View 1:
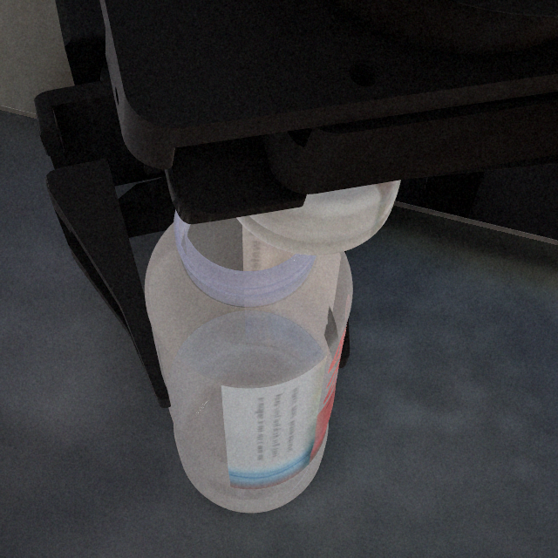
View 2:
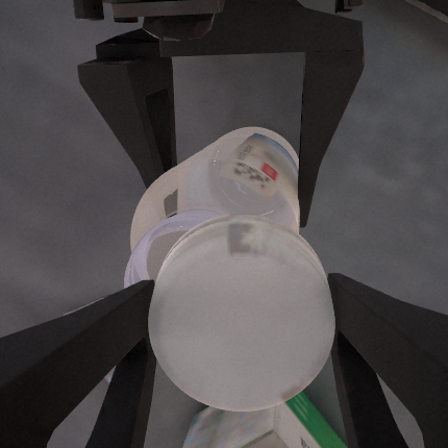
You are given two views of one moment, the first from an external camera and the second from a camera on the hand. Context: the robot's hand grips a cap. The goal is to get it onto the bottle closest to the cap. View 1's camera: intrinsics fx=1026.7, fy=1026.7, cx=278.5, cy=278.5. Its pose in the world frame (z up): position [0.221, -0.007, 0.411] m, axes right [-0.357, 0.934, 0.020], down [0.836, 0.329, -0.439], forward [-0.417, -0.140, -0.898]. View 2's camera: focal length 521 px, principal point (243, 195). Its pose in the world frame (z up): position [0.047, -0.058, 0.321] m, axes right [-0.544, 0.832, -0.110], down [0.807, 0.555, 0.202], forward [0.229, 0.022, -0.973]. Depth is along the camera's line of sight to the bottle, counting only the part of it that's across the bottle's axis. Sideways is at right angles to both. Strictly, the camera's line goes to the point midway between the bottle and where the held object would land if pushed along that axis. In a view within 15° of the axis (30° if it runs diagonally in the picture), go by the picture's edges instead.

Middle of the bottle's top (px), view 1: (248, 211)
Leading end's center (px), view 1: (308, 181)
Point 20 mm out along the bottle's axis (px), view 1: (247, 166)
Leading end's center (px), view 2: (242, 294)
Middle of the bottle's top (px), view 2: (187, 290)
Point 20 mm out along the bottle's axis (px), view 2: (168, 323)
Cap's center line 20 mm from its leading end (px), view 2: (241, 330)
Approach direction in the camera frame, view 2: [0.11, -0.20, 0.97]
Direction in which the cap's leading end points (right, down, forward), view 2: [0.01, -0.20, 0.98]
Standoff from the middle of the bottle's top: 5.8 mm
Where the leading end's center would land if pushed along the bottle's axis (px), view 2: (244, 285)
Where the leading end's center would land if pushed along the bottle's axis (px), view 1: (306, 194)
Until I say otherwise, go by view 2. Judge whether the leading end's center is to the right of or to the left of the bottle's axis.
Right
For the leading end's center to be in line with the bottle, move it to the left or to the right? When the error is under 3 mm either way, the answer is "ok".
Left
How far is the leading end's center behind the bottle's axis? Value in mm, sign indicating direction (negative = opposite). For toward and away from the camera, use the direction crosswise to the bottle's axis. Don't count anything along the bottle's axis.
-7.4
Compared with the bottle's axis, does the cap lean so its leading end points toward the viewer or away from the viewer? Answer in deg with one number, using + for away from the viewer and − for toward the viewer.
2.7
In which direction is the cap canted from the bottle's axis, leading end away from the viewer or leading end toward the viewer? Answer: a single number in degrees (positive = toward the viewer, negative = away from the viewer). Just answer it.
-2.7
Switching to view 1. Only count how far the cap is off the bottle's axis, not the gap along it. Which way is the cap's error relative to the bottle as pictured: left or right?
Right
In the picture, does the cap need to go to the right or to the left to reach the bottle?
It needs to go to the left.
